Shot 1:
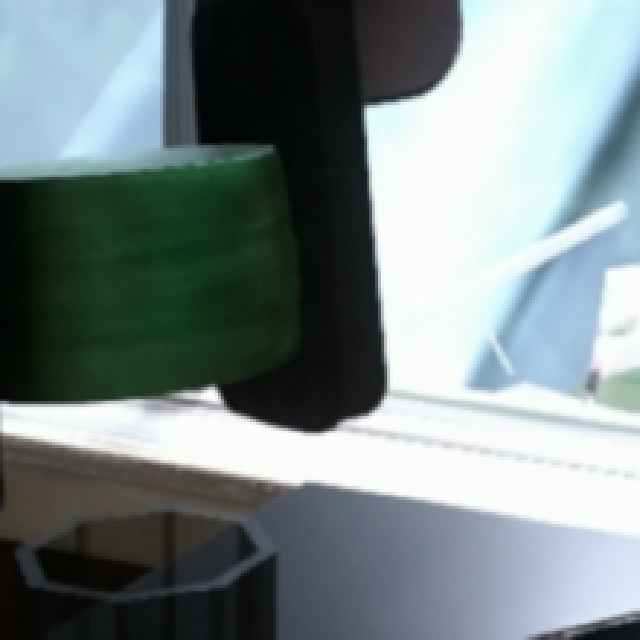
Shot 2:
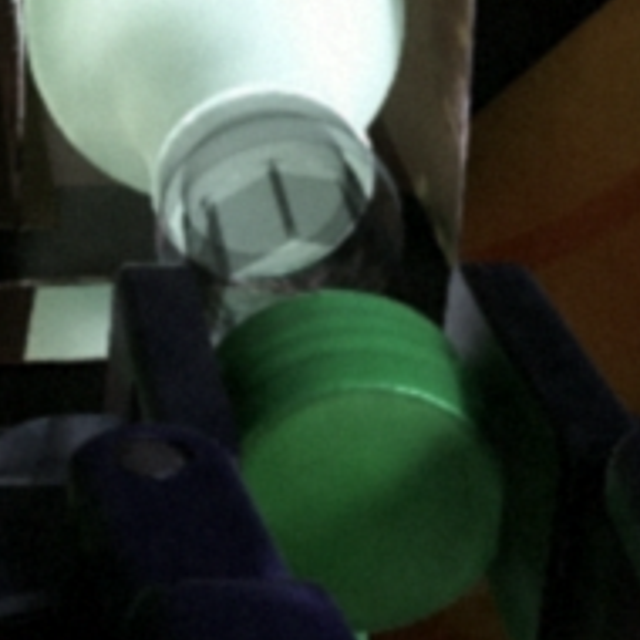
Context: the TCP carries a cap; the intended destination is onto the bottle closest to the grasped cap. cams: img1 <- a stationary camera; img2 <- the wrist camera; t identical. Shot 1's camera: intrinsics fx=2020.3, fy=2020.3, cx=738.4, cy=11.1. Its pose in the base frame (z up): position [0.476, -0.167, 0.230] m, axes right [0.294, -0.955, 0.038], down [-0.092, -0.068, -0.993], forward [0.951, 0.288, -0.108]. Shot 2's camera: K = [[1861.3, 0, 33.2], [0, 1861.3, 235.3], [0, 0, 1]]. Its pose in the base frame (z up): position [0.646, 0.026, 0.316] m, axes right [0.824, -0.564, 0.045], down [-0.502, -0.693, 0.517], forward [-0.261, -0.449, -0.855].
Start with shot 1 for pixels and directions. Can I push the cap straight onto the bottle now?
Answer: No. Swing the cap's tail end 5° to the right and 6° toward the viewer, pivoting on its leading end. Then guide it straight on.
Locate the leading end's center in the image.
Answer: (142, 373)
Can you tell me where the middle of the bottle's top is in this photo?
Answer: (146, 550)
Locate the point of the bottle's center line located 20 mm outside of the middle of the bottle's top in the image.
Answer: (148, 313)
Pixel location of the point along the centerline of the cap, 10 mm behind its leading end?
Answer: (131, 252)
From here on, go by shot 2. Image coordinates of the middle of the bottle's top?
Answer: (305, 319)
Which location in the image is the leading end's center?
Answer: (328, 411)
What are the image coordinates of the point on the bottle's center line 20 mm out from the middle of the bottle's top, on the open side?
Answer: (344, 445)
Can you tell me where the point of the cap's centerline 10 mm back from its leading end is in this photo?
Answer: (345, 467)
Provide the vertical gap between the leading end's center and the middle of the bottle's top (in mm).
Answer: 15.0
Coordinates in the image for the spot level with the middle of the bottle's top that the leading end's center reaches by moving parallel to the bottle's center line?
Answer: (300, 319)
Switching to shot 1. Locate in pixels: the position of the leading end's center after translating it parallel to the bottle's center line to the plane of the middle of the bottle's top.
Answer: (141, 550)
